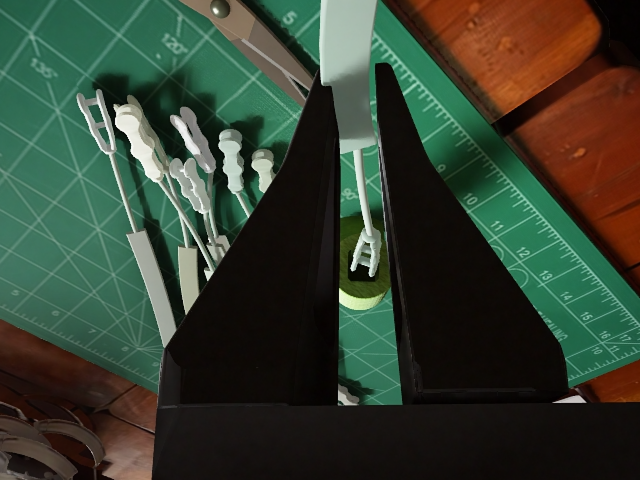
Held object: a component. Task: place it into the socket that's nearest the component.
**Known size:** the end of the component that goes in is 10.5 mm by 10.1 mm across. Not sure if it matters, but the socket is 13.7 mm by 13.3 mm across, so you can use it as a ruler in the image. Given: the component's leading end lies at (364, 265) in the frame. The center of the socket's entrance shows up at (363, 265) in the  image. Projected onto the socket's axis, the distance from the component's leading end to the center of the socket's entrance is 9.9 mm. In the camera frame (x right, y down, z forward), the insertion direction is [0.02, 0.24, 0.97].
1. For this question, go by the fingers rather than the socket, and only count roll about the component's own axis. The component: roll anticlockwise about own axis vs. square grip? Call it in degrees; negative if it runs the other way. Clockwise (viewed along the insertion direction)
-19

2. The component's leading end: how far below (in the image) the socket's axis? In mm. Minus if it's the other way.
2.0

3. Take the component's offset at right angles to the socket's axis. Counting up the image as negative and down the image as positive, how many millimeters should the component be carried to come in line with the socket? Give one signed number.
-2.0 mm

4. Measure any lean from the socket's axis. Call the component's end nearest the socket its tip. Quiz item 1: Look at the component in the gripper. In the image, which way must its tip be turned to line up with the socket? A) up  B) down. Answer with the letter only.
A

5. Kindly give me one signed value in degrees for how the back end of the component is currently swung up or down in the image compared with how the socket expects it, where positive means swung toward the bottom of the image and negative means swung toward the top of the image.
-8°

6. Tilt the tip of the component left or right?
Right

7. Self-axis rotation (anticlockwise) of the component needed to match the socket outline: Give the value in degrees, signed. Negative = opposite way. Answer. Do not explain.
17

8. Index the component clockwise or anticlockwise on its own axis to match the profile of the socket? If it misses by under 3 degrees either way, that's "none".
Anticlockwise
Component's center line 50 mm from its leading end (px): (380, 213)
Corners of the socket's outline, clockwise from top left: (348, 249), (379, 249), (379, 281), (347, 281)
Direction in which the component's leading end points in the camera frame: [-0.03, 0.37, 0.93]
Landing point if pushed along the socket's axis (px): (363, 270)
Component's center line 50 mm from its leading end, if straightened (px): (373, 233)
